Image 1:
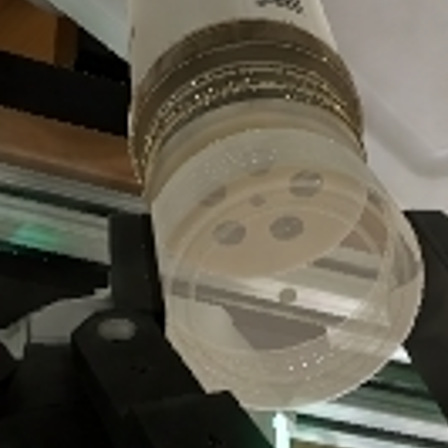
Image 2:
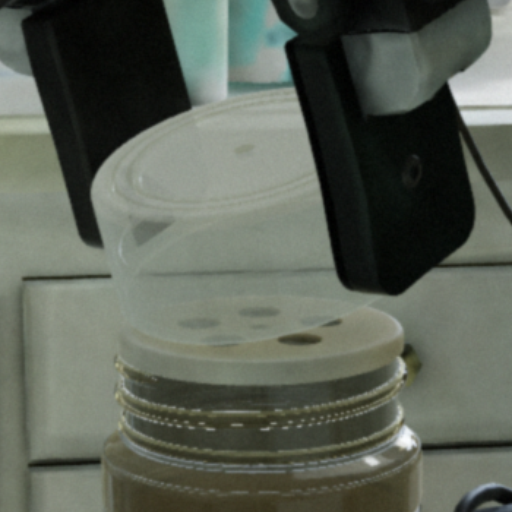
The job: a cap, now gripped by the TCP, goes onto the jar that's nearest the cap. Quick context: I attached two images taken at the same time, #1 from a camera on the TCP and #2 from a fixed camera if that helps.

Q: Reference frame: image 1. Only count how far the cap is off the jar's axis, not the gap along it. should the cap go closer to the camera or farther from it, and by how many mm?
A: closer to the camera, 4.3 mm
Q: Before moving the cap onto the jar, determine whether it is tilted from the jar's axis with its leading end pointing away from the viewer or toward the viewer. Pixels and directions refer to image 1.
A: Away
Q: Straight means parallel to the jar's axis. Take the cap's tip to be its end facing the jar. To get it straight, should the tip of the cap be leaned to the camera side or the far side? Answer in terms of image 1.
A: Lean it 17° to the camera side.
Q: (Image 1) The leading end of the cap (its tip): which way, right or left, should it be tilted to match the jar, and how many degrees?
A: Right, 5°
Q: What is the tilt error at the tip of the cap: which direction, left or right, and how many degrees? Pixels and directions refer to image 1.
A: Left, 5°
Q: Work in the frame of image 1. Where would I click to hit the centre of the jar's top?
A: (258,201)
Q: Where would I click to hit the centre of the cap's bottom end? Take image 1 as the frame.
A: (267,247)
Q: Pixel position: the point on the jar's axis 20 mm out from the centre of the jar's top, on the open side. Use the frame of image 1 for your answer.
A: (274,283)
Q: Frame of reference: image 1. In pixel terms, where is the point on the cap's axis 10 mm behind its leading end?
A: (278,274)
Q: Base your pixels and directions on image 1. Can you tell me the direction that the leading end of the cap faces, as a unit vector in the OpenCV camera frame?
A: [-0.04, -0.42, 0.91]
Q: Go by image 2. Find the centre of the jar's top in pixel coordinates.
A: (260,325)
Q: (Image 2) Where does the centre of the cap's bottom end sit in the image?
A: (273,267)
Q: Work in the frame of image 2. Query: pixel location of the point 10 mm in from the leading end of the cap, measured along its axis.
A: (257,202)
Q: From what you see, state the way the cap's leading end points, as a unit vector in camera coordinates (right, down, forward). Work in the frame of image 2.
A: [0.21, 0.91, 0.35]
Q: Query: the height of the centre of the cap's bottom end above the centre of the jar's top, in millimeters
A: 7.4
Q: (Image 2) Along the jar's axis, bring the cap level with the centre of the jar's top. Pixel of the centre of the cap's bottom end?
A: (274,319)
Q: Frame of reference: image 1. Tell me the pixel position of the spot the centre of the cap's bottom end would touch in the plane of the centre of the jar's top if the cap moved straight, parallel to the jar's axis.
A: (262,219)
